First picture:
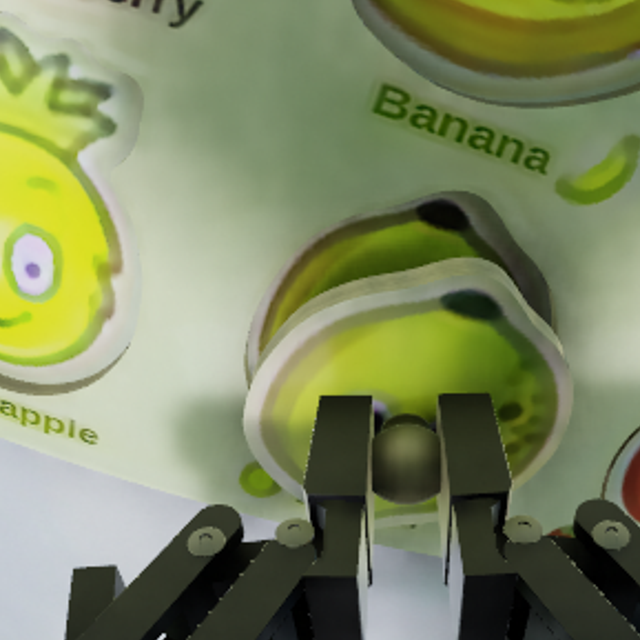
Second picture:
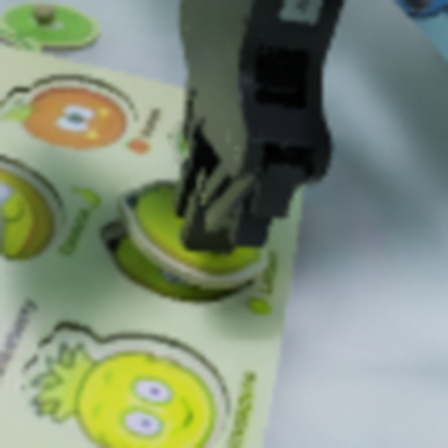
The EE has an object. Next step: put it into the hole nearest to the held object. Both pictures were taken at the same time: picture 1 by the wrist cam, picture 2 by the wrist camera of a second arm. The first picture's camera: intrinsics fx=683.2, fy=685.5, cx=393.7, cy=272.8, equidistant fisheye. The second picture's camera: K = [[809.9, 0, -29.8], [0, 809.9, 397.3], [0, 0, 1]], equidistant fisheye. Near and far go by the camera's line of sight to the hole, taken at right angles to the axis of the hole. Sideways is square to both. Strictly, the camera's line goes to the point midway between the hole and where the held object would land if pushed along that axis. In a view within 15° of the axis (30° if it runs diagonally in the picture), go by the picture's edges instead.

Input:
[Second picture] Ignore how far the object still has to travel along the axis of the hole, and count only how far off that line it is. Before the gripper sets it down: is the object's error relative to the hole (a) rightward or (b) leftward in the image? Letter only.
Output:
a
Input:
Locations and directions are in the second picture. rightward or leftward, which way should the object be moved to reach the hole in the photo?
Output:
leftward
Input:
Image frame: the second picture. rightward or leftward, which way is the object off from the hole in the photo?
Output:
rightward
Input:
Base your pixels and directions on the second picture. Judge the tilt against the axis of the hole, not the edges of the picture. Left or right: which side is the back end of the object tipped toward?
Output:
Right
